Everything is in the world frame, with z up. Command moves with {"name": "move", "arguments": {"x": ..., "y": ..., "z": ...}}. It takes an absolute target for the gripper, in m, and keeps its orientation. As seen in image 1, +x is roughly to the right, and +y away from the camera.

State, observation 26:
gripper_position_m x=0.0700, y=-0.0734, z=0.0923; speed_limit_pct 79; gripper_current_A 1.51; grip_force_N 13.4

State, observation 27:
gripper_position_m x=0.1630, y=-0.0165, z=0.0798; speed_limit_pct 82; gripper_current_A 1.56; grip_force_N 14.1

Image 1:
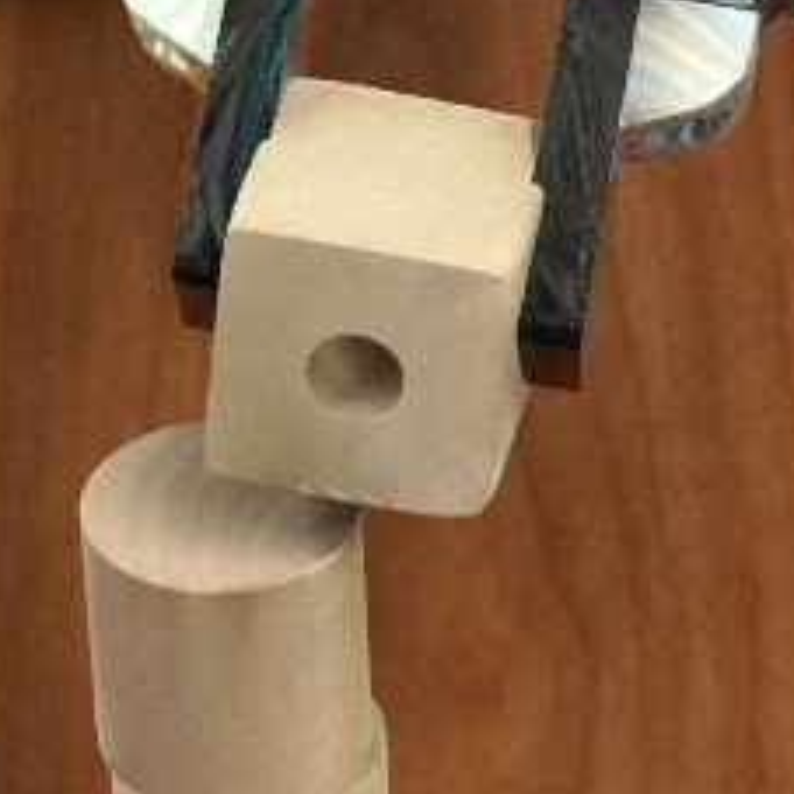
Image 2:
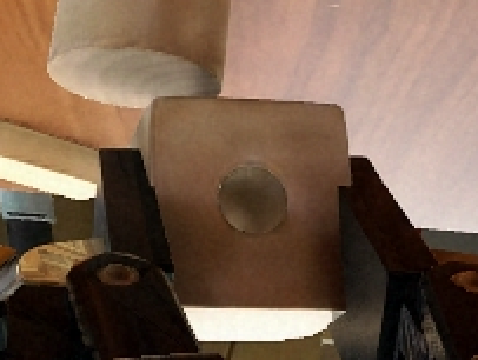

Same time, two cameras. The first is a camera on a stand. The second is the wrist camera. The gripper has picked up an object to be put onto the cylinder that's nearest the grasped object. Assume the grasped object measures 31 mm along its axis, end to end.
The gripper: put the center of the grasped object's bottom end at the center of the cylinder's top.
{"name": "move", "arguments": {"x": 0.1472, "y": -0.0165, "z": 0.0721}}
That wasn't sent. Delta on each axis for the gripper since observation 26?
x=0.0930, y=0.0569, z=-0.0125
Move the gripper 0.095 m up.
{"name": "move", "arguments": {"x": 0.1630, "y": -0.0165, "z": 0.1748}}
